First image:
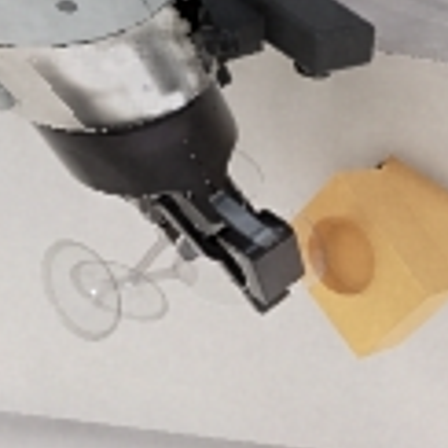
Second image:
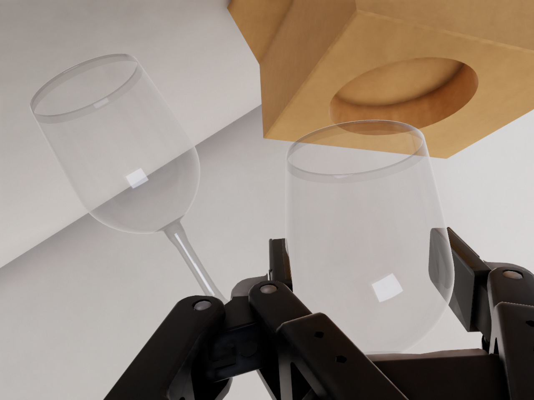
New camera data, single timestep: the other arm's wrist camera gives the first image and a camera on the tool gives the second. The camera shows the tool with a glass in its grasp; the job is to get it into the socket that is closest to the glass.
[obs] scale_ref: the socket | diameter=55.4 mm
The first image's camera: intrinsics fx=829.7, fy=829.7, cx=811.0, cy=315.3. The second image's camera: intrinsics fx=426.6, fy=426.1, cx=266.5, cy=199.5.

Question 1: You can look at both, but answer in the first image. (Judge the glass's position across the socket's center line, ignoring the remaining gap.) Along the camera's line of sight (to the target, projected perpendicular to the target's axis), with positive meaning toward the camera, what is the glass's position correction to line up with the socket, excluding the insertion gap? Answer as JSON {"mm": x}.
{"mm": 17}
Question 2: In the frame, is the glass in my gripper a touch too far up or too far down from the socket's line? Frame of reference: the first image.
up
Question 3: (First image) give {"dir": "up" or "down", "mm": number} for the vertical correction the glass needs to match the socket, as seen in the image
{"dir": "down", "mm": 10}
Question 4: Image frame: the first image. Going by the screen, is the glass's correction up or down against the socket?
The correction is down on the screen.
